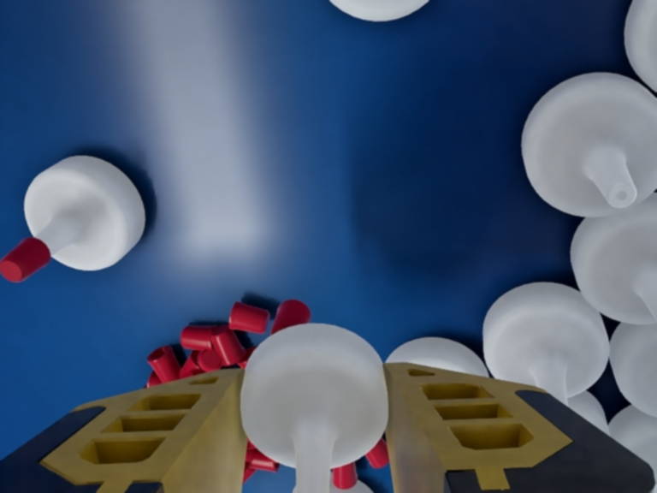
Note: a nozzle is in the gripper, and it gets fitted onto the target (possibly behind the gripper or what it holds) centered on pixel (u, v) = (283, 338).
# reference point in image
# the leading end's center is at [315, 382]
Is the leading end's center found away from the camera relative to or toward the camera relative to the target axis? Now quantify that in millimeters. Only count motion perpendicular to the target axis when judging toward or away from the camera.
away, 3.8 mm
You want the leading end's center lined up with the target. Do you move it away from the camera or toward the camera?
toward
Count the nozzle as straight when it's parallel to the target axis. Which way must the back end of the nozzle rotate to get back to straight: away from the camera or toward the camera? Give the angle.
Away from the camera, 4.4°
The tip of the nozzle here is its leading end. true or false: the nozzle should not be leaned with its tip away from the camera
true
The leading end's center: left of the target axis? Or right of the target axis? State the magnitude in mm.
right, 10.4 mm
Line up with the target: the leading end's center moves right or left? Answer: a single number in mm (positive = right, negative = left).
-10.4
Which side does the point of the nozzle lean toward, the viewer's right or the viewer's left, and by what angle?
The viewer's left, 10.5°
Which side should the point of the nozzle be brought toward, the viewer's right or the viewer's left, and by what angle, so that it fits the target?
The viewer's right, 10.5°
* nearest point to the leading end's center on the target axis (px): [276, 353]
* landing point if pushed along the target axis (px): [320, 366]
